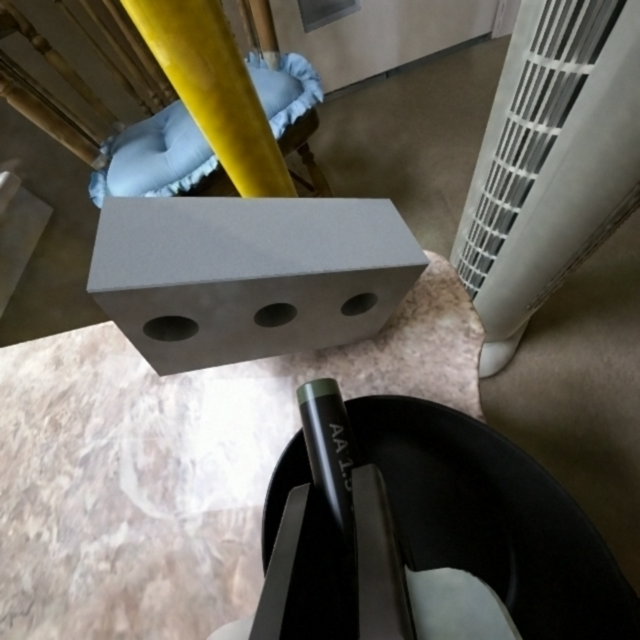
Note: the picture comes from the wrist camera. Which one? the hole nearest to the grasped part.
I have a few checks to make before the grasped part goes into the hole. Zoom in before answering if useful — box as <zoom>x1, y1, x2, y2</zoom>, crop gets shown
<zoom>100, 270, 440, 610</zoom>
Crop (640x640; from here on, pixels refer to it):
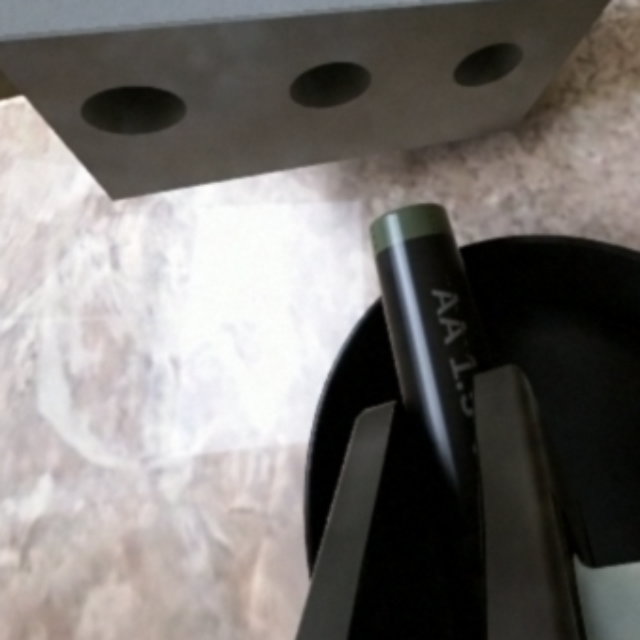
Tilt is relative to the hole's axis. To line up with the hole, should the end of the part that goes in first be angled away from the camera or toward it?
toward
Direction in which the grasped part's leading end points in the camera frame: [-0.25, -0.83, 0.50]
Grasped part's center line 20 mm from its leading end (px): [436, 334]
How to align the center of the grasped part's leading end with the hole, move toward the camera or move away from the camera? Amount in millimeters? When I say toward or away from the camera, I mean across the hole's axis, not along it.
7 mm toward
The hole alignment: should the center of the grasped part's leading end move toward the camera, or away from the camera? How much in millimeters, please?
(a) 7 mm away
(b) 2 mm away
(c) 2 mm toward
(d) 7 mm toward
d
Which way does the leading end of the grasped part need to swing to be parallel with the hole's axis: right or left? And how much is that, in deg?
1° left
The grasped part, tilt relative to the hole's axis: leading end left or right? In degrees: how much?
1° right
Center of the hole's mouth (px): [331, 86]
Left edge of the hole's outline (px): [290, 96]
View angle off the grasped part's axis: 72°
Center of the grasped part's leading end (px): [405, 212]
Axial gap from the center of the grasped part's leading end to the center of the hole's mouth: 25 mm
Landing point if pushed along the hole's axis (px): [372, 94]
